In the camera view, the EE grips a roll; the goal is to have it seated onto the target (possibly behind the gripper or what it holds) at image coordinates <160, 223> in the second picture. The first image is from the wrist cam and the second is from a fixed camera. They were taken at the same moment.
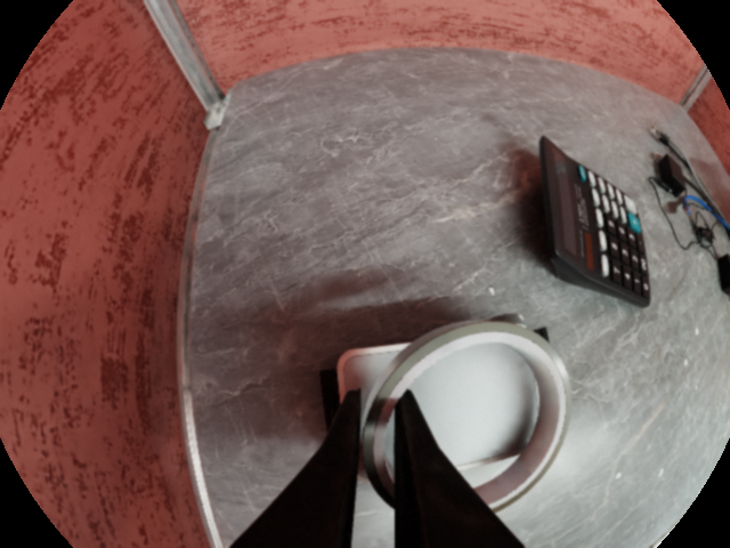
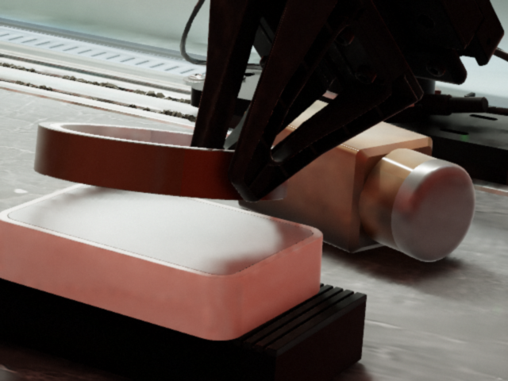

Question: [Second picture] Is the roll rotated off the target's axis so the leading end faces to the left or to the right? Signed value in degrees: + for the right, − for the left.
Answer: -3
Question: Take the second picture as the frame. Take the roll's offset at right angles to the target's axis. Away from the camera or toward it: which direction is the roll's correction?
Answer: Toward the camera.
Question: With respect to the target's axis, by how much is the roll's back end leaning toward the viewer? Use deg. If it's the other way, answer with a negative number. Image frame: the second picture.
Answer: -12
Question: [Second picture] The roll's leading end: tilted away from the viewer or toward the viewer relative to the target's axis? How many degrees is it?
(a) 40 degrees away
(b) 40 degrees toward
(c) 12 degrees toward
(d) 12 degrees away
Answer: c
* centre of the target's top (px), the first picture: (448, 407)
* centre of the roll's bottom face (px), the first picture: (467, 423)
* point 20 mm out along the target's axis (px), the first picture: (459, 414)
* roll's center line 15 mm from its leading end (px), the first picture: (481, 436)
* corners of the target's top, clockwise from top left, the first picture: (334, 350), (530, 319), (546, 446), (349, 485)
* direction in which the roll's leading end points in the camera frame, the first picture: [0.00, 0.15, 0.99]
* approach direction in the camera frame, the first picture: [0.08, 0.33, 0.94]
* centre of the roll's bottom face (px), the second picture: (160, 182)
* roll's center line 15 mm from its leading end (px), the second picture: (165, 140)
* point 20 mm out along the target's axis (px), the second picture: (163, 169)
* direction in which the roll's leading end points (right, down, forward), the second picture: [-0.11, 0.99, 0.09]
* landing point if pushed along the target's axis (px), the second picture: (159, 215)
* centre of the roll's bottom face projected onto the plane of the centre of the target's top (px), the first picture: (460, 418)
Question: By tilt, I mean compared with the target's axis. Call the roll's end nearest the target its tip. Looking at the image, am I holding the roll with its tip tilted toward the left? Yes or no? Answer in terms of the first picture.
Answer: Yes
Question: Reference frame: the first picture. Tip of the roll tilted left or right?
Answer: Left
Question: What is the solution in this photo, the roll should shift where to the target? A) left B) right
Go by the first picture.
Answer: A
